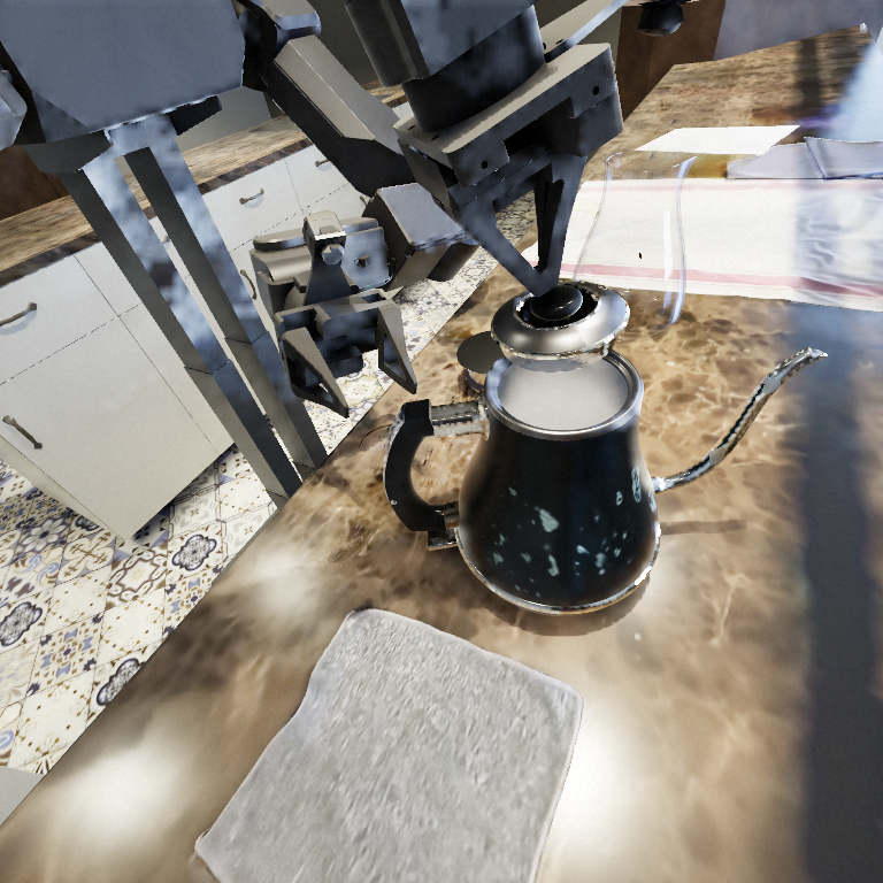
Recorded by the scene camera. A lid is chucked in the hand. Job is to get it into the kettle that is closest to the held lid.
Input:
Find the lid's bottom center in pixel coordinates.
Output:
x=558, y=337
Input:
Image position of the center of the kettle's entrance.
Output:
x=560, y=380
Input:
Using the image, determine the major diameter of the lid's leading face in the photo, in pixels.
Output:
119 px
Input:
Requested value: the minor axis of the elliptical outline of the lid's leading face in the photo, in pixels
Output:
66 px
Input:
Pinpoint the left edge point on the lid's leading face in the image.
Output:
x=501, y=342
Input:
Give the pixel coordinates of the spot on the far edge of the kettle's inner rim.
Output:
x=562, y=340
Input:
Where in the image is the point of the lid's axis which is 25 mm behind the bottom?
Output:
x=555, y=300
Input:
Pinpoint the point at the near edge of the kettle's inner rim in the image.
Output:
x=558, y=430
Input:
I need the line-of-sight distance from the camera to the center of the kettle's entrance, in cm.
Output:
27.6 cm
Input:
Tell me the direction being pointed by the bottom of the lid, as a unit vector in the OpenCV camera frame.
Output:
[0.24, 0.68, 0.69]
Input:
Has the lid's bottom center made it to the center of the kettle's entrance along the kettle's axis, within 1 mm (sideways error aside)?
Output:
no
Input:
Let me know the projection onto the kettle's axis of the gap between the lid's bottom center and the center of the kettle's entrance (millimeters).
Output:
13 mm
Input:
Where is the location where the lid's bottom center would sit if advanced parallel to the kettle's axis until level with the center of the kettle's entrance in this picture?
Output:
x=557, y=354
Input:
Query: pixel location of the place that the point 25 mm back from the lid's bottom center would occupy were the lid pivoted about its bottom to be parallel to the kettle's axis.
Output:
x=560, y=299
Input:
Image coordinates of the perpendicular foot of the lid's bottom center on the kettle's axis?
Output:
x=561, y=362
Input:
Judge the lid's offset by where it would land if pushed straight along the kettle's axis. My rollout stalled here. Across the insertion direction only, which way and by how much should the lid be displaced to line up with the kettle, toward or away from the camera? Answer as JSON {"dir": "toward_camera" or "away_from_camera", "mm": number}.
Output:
{"dir": "toward_camera", "mm": 26}
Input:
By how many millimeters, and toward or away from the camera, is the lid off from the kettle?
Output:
26 mm away from the camera.
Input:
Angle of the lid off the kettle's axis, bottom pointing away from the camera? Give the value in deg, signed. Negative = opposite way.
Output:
1
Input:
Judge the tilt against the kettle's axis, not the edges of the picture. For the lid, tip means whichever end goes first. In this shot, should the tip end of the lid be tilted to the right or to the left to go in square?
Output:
It should be tilted to the left.
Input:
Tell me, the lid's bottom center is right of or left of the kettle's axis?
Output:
left
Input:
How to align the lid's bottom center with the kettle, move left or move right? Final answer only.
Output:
right
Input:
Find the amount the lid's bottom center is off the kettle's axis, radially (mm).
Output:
26 mm
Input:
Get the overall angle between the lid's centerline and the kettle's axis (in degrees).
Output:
6°
